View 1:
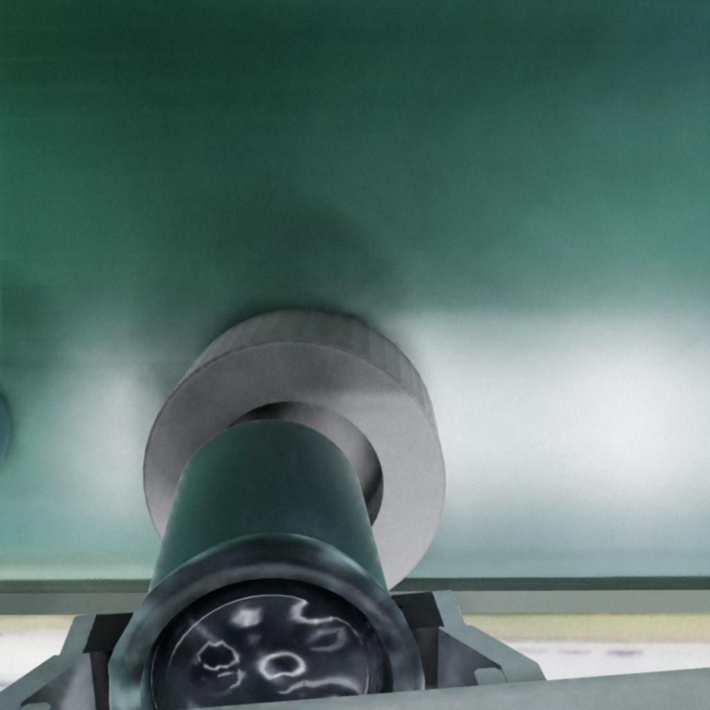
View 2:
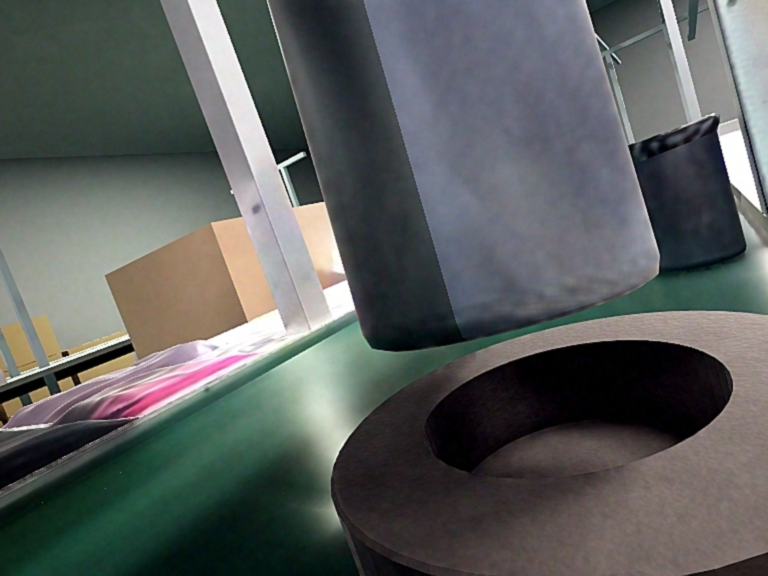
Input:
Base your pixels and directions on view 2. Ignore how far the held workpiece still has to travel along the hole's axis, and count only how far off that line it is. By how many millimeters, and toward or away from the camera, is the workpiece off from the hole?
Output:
4 mm toward the camera.

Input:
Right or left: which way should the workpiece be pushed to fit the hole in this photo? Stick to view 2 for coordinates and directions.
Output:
It should be pushed to the right.

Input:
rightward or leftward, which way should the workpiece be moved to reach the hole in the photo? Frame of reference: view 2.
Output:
rightward

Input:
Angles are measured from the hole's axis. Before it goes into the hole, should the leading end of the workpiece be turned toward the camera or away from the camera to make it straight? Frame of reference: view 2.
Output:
away
